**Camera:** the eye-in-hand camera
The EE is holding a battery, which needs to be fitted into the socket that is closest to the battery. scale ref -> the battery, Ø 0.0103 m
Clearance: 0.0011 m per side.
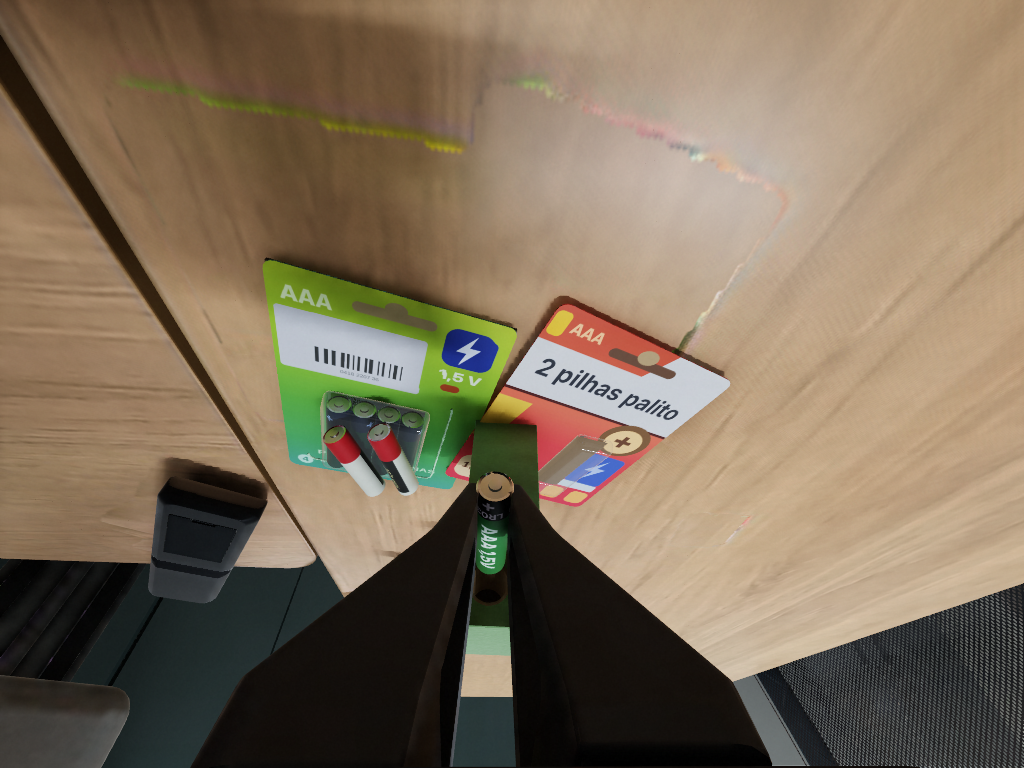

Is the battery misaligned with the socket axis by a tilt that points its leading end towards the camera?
Yes
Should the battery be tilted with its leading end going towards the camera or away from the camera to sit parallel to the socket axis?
Away
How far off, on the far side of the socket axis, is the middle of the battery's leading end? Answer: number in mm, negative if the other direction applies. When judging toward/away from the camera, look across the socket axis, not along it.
6
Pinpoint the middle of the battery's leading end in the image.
[490, 559]
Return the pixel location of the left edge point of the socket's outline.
[471, 580]
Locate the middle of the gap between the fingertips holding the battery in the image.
[493, 500]
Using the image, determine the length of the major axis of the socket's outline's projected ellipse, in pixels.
39 px
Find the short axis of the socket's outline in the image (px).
37 px
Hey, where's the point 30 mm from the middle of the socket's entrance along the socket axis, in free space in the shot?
[492, 544]
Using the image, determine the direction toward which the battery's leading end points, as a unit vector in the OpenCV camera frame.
[-0.07, 0.76, 0.65]
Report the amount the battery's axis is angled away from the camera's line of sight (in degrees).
25°
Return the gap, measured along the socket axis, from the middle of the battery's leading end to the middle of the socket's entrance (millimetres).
2 mm
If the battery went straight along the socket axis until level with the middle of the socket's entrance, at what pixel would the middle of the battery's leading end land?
[490, 562]
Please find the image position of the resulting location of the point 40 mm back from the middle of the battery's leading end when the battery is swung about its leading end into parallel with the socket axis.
[495, 501]
